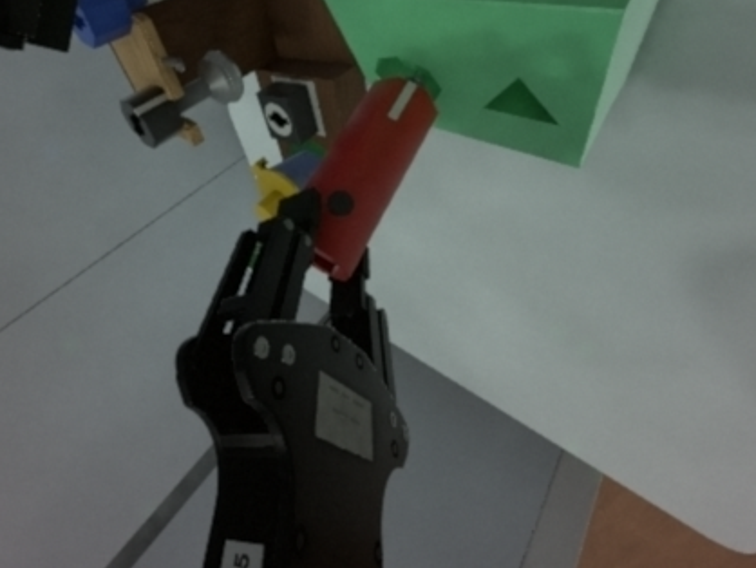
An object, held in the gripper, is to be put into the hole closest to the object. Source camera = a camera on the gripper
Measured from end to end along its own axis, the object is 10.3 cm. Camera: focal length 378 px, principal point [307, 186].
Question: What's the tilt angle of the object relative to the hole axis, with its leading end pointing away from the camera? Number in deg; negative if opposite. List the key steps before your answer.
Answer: If it were straight, the object would be seen about 62° from end-on
It's seen about 49° from end-on
Its rear end leans 62 - 49 = 13° toward the camera, so its leading end points away from the camera
So: 13
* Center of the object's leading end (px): [415, 83]
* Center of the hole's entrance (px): [406, 80]
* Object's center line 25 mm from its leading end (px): [393, 119]
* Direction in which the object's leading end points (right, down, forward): [0.51, -0.78, 0.35]
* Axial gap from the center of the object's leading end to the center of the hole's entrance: 2.3 mm
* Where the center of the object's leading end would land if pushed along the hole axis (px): [417, 79]
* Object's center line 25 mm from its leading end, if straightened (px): [391, 124]
